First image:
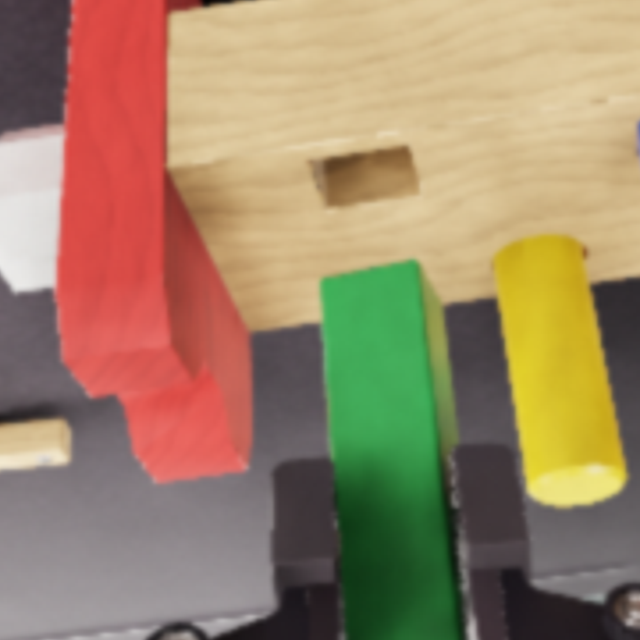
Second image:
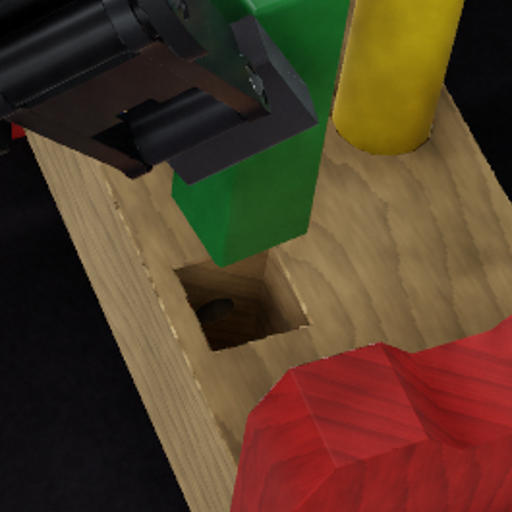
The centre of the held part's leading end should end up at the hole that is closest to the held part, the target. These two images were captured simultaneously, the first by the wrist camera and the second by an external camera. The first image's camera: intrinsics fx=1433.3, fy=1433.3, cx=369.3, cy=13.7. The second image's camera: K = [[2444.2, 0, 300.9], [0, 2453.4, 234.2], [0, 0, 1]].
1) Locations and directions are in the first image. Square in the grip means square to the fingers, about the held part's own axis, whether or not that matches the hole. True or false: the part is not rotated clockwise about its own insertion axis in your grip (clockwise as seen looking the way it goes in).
True

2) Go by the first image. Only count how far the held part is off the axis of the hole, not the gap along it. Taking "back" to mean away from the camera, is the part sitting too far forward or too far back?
too far forward

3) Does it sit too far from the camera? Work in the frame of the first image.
No.

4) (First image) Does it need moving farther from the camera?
Yes.

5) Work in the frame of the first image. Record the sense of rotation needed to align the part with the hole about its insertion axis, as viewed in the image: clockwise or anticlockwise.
clockwise

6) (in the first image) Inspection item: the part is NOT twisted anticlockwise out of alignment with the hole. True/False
False

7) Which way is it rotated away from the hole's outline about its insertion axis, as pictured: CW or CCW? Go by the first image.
CCW
